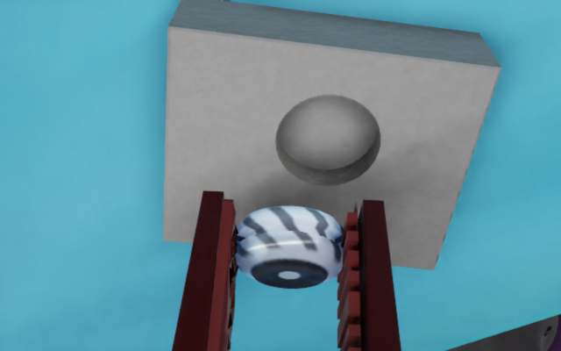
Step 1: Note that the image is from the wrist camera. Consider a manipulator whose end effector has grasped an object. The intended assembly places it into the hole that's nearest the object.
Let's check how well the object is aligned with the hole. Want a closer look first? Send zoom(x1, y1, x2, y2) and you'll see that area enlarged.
zoom(180, 30, 480, 330)
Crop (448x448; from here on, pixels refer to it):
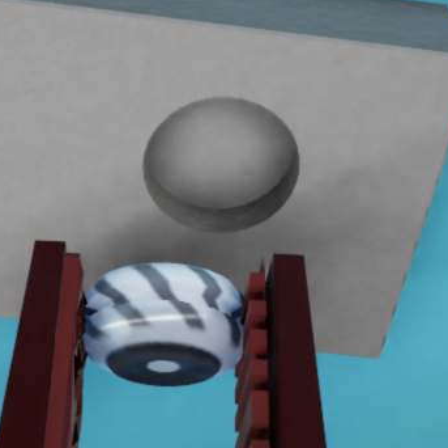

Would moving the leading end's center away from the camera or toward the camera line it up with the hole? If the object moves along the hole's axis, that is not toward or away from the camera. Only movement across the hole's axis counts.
toward

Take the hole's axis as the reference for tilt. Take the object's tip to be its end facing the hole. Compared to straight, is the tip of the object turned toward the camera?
Yes

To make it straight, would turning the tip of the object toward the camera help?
No

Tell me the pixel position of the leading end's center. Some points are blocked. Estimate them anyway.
[166, 286]

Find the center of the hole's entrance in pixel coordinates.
[220, 168]

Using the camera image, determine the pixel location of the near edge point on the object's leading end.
[162, 252]

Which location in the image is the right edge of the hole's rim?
[299, 166]

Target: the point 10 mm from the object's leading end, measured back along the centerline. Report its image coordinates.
[163, 353]

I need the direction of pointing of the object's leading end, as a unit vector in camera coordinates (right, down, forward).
[0.04, -0.86, 0.50]

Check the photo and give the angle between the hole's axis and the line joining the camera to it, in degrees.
30°

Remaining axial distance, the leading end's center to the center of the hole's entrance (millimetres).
19 mm

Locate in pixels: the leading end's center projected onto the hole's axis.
[225, 238]

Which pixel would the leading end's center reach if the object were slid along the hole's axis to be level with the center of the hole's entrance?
[167, 213]
